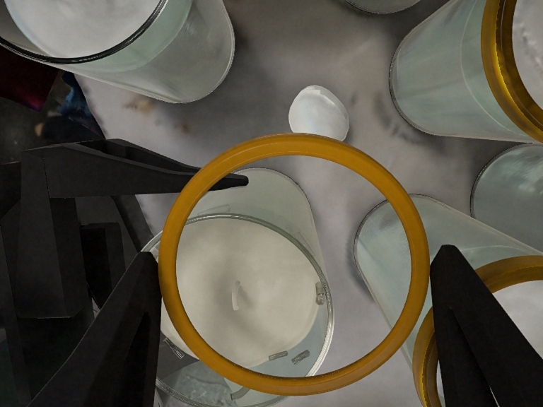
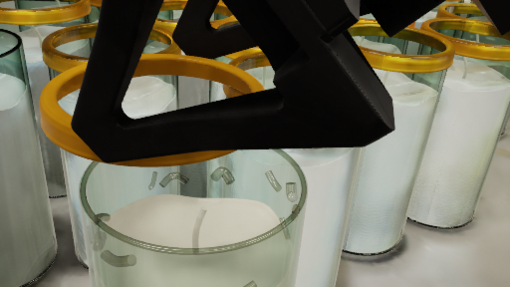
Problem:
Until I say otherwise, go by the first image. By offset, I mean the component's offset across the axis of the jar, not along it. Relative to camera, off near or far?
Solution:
Near
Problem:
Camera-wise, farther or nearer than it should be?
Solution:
Nearer
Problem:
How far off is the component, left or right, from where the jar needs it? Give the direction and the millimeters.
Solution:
17 mm right
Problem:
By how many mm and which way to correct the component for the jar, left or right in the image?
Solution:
17 mm left
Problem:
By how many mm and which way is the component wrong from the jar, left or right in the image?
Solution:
17 mm right
